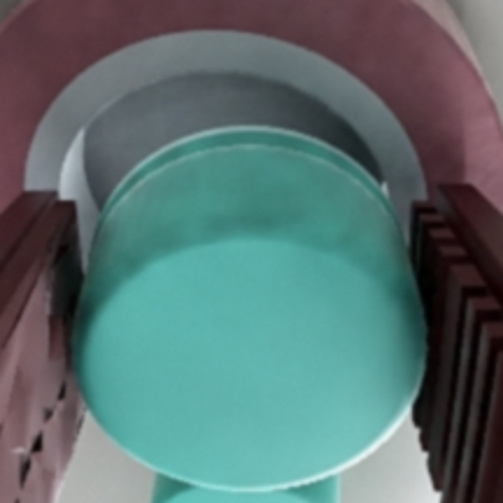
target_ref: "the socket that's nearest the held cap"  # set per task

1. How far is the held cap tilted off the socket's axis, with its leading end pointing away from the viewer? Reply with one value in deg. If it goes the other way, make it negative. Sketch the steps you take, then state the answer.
Leading end at (248, 272)
10 mm back along its center line: (249, 329)
If it were straight, that would be at (240, 338)
The difference has a component of 8.9 px toward the viewer
At about 7.52 px/mm, that's 8.9 / 7.52 = 1.2 mm
Its back end leans asin(1.2 / 10) = 7° that way, so its leading end points away from the viewer
=> 7
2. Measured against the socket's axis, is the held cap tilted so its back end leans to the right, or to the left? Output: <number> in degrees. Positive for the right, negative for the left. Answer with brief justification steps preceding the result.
Leading end at (248, 272)
10 mm back along its center line: (249, 329)
If it were straight, that would be at (240, 338)
The difference has a component of 7.6 px to the right
At about 10.48 px/mm, that's 7.6 / 10.48 = 0.7 mm
Its back end leans asin(0.7 / 10) = 4° that way, so its leading end points to the left
=> 4
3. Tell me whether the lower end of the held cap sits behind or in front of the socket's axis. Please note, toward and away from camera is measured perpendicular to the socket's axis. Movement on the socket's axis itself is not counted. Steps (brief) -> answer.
Leading end at (248, 272), socket at (221, 222)
Gap along the axis ≈ 4.5 mm
Pushed straight in, it lands at (251, 246)
Its miss has a component of 18.6 px away from the viewer
Scale that way ≈ 7.33 px/mm
Offset = 18.6 / 7.33 = 2.5 mm
=> behind
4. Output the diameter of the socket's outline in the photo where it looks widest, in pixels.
333 px
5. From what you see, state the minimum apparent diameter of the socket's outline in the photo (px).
270 px
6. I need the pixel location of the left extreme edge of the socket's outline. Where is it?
(59, 198)
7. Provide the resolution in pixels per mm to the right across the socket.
9.3
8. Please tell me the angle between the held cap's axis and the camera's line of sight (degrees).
33°
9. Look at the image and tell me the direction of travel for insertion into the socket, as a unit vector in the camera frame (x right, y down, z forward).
[0.08, -0.63, 0.77]
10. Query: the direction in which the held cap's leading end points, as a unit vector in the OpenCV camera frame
[-0.01, -0.55, 0.84]
